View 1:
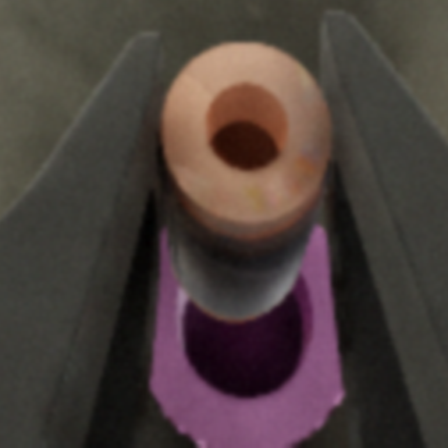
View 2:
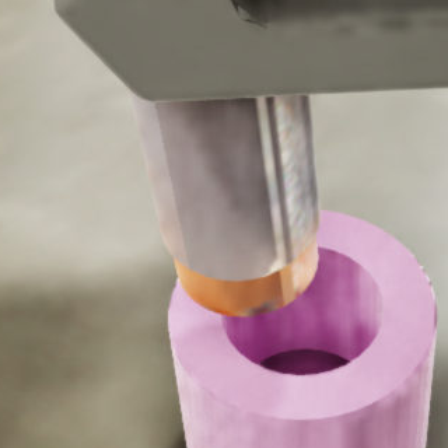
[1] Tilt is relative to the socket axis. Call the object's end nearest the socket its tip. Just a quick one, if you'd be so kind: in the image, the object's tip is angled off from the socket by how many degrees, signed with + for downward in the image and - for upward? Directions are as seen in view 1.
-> +3.0°
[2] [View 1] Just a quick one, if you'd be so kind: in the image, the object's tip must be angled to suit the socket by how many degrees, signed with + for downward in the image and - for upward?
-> -3.0°
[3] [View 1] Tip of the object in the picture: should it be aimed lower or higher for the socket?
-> higher
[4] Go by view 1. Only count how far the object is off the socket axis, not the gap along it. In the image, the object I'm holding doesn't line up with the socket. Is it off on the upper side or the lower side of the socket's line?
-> upper
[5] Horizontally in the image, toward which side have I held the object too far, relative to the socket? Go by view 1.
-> The left.
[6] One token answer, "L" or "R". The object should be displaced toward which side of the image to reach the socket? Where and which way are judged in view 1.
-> R
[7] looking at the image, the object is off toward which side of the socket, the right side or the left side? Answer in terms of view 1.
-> the left side
